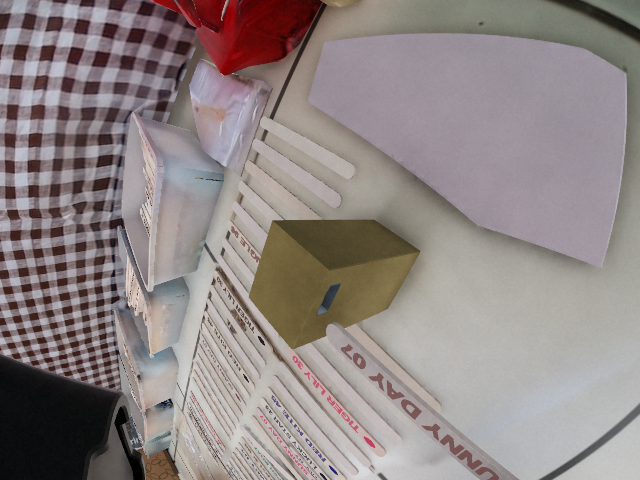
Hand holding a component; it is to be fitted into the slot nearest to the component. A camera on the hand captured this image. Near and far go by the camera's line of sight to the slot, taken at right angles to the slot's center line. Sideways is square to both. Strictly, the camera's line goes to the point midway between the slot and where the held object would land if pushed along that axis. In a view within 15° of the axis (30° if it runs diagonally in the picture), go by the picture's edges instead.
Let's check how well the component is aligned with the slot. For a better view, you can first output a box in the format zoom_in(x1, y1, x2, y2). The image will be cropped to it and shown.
zoom_in(270, 240, 440, 410)
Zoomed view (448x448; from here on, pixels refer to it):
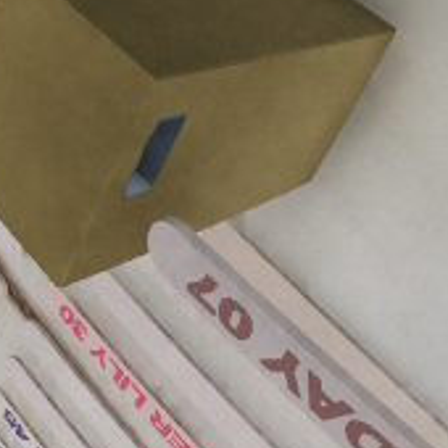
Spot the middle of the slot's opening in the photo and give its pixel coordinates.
x=153, y=157
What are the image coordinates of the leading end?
x=153, y=229
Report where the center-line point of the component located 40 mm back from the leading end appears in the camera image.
x=365, y=429
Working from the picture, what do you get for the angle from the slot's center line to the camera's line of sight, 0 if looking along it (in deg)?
64°
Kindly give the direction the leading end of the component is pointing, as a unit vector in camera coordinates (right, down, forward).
[-0.62, -0.48, 0.62]
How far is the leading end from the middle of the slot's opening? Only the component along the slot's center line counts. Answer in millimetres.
7 mm
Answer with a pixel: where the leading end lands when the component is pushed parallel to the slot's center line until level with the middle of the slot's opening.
x=120, y=196
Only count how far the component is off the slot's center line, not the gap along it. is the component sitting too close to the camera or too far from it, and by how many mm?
too far from the camera, 1 mm
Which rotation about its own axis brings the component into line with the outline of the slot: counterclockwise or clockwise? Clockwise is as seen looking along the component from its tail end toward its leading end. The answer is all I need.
Clockwise
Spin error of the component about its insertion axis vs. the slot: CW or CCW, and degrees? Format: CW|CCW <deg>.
CCW 12
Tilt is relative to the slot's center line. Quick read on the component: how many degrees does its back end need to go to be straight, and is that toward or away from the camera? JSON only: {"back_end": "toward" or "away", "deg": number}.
{"back_end": "away", "deg": 4}
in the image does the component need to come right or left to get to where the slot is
right
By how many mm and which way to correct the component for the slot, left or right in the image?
7 mm right
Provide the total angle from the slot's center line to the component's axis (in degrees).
4°
